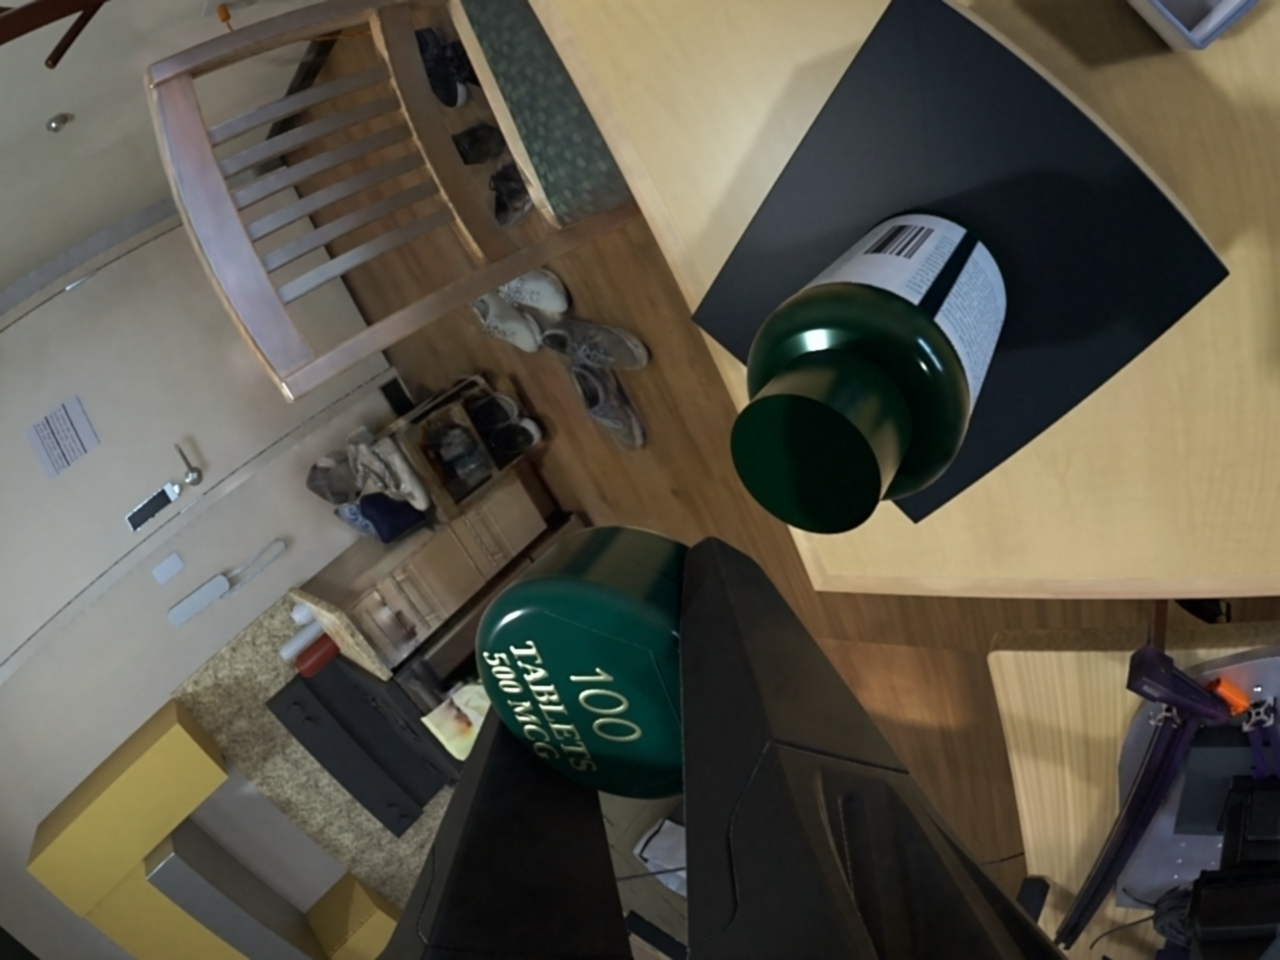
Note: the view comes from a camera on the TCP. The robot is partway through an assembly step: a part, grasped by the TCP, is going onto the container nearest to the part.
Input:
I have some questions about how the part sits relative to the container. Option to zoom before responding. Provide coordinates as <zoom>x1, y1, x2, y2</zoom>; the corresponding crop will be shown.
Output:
<zoom>400, 190, 970, 760</zoom>
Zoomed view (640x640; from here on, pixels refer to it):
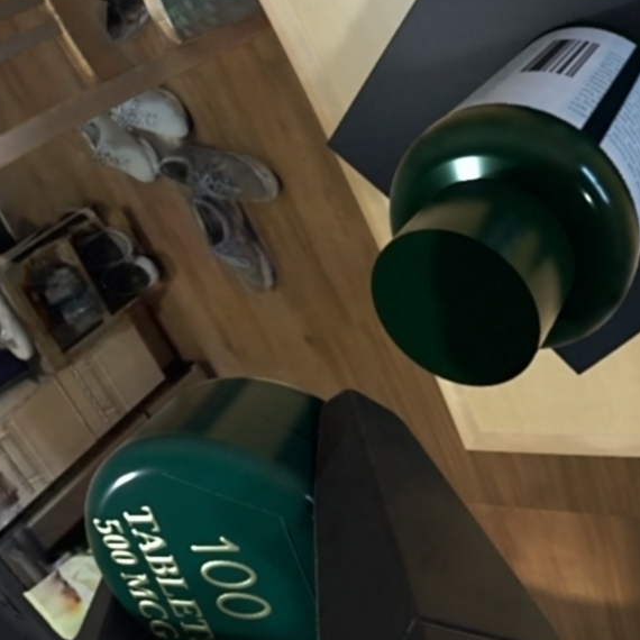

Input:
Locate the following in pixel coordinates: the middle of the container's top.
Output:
(452, 312)

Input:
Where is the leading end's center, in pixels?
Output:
(270, 501)

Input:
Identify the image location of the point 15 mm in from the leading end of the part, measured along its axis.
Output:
(224, 569)

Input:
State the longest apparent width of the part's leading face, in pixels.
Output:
281 px

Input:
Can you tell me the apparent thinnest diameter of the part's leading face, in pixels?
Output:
206 px

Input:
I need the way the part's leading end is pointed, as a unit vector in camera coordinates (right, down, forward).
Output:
[0.38, -0.38, 0.84]

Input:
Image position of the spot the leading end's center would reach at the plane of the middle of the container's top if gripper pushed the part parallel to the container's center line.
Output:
(411, 330)

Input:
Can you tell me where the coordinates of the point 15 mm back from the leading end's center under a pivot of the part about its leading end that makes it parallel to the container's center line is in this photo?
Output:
(203, 578)

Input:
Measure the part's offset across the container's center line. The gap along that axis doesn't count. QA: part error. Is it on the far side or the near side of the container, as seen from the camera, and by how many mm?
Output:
Far side, 9.3 mm

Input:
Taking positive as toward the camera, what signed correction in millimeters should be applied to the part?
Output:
+9.3 mm

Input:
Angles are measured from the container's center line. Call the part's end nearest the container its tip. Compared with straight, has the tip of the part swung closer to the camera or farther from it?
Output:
farther

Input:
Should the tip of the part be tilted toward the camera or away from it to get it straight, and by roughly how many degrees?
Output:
Toward the camera, 20.7°

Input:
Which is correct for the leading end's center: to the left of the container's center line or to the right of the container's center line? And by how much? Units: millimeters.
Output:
Left, 3.6 mm

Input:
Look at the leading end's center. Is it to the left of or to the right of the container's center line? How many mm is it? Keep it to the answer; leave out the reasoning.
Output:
Left, 3.6 mm

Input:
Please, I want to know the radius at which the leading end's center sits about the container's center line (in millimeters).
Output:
10.0 mm
